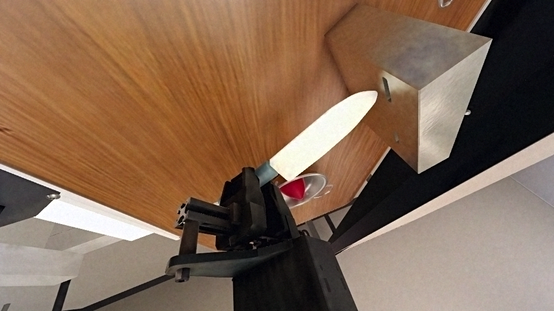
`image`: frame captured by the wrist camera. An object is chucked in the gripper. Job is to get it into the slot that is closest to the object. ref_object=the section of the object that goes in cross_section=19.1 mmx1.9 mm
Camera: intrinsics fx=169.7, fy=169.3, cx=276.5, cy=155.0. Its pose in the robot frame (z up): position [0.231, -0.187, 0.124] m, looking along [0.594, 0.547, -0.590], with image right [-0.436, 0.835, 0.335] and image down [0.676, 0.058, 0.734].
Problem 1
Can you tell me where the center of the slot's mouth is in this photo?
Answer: (387, 90)

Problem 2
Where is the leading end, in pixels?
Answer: (377, 92)

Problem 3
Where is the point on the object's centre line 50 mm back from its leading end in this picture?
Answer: (311, 142)

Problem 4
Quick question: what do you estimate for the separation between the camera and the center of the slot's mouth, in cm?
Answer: 11.9 cm

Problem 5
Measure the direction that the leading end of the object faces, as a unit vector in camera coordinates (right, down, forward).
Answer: [0.75, -0.59, -0.31]

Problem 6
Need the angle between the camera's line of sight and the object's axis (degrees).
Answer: 73°

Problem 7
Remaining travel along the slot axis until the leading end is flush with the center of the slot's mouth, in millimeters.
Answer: 2 mm

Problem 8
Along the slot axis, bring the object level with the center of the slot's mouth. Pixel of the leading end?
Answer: (379, 90)

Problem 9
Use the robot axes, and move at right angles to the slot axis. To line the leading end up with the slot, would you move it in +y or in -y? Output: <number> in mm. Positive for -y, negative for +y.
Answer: 5

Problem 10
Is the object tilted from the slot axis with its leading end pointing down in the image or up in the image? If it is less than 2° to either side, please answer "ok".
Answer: ok

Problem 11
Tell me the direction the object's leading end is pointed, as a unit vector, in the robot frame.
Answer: [-0.91, 0.42, 0.00]

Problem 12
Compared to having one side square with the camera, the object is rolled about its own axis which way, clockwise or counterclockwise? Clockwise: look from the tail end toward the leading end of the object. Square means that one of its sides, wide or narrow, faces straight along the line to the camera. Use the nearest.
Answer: clockwise

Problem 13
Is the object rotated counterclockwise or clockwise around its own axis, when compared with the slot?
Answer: counterclockwise

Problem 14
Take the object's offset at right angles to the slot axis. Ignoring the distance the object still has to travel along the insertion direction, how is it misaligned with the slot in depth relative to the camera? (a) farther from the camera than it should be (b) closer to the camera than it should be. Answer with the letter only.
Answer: a

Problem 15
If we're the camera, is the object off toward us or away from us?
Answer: away from us

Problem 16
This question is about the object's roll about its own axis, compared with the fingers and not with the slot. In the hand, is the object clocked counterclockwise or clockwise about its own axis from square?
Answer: counterclockwise

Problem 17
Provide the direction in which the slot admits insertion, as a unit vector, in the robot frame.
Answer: [-0.91, 0.41, 0.00]

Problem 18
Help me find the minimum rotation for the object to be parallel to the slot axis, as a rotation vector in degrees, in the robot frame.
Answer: [0, 0, 0]

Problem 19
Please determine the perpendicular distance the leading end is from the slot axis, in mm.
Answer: 9 mm
